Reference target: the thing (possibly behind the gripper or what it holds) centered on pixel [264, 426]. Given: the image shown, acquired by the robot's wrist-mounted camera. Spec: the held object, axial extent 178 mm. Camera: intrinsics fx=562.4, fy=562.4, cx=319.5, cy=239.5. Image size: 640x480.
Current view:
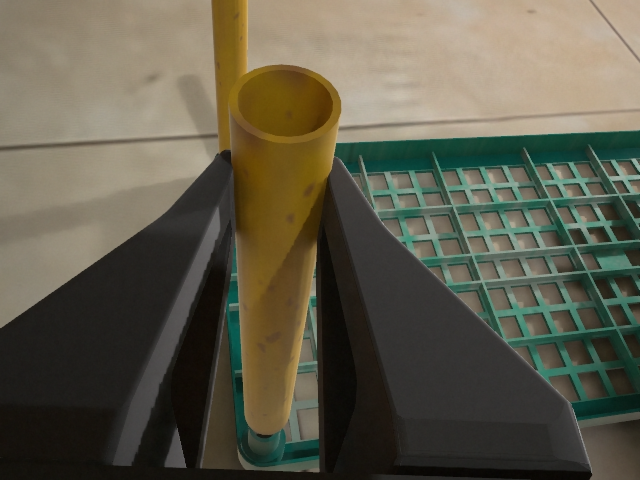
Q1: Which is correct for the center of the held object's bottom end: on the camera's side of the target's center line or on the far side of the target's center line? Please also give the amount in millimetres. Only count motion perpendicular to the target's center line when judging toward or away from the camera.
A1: Camera's side, 4.6 mm

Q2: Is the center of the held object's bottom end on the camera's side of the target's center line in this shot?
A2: Yes

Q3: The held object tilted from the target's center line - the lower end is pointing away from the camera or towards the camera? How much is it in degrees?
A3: Away, 2°

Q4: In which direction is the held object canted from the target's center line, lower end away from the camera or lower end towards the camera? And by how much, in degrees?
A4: Away, 2°

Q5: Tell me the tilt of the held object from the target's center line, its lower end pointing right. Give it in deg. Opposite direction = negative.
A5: 1

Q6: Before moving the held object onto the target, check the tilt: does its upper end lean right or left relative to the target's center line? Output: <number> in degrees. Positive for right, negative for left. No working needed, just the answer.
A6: -1

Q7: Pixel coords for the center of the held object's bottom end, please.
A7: (267, 411)

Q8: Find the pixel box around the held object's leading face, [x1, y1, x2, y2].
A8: [244, 389, 289, 434]

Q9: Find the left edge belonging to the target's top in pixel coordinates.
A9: (248, 424)

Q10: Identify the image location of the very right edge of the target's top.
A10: (280, 427)

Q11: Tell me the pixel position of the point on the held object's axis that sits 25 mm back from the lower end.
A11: (268, 392)

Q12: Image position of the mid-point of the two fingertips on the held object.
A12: (280, 174)

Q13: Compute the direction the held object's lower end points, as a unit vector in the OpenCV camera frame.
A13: [-0.10, 0.55, 0.83]

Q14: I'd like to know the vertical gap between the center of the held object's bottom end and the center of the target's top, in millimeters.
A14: 34.7 mm

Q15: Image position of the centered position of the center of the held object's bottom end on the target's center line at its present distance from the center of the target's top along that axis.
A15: (267, 401)

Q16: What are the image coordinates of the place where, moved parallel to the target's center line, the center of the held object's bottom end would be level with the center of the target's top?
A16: (264, 435)
